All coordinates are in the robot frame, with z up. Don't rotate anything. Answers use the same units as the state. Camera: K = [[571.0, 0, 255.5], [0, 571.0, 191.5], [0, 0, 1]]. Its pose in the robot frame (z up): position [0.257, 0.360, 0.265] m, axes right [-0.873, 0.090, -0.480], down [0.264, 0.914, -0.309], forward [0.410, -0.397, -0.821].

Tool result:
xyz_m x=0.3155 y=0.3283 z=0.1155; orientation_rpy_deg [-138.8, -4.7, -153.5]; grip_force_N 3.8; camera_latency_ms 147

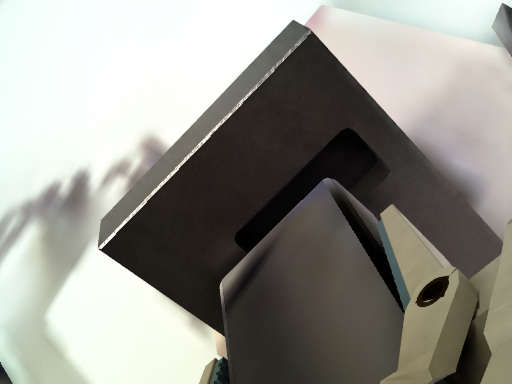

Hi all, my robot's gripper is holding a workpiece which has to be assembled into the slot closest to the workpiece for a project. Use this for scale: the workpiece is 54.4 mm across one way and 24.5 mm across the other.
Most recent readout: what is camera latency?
147 ms

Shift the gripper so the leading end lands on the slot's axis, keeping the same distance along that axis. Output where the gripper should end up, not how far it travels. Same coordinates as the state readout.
x=0.3044 y=0.3186 z=0.1202

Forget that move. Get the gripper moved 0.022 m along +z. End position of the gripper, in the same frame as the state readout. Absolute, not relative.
x=0.3155 y=0.3283 z=0.1375
